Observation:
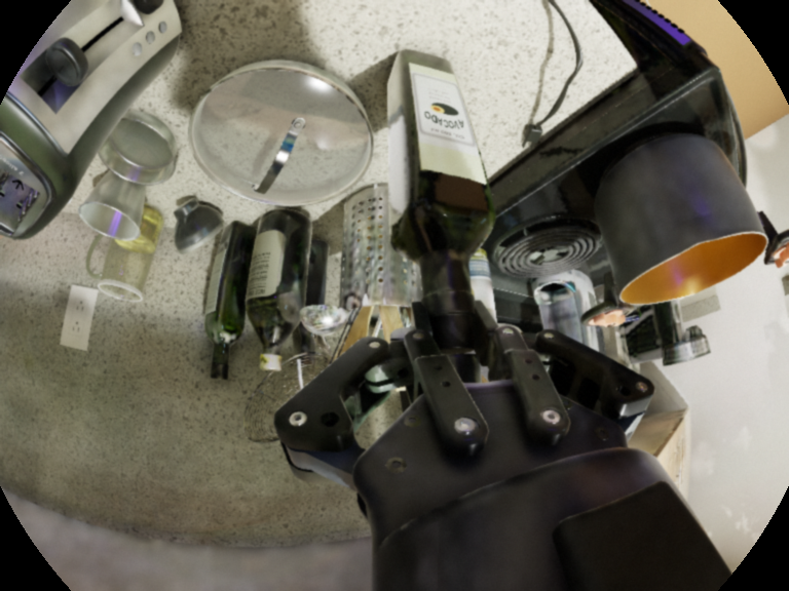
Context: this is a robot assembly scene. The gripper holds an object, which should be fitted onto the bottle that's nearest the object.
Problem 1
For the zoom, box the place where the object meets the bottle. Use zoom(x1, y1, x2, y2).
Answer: zoom(420, 300, 530, 410)
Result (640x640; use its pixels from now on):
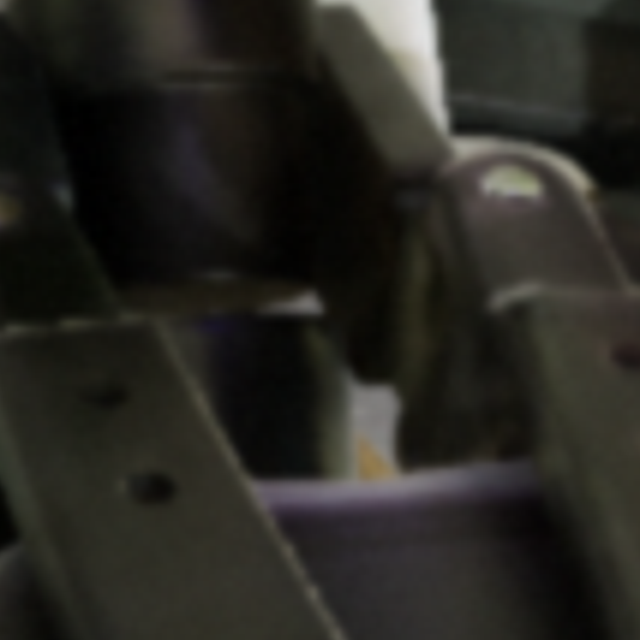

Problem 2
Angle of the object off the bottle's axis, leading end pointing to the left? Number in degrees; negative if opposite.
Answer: 0

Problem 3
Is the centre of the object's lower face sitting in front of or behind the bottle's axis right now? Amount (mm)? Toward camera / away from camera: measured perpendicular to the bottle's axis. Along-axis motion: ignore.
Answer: Hard to tell from this view: probably between 8.0 mm in front and 8.0 mm behind. A closer look or another angle would help.

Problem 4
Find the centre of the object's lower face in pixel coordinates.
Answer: (182, 334)

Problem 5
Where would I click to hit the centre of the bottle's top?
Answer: (182, 301)

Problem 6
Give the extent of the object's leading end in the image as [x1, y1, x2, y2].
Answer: [18, 308, 346, 356]

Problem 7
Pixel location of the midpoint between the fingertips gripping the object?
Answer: (146, 93)

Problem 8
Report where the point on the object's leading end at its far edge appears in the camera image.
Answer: (183, 353)

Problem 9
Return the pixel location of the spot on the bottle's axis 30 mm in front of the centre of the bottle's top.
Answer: (199, 626)

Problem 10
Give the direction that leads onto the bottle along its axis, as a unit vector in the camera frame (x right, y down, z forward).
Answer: [-0.02, -0.94, 0.34]

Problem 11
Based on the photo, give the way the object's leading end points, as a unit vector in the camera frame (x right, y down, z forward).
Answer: [-0.02, -0.94, 0.33]

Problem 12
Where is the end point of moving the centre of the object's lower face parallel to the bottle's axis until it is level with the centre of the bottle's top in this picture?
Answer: (179, 299)

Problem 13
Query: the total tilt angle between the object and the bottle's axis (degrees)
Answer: 0°
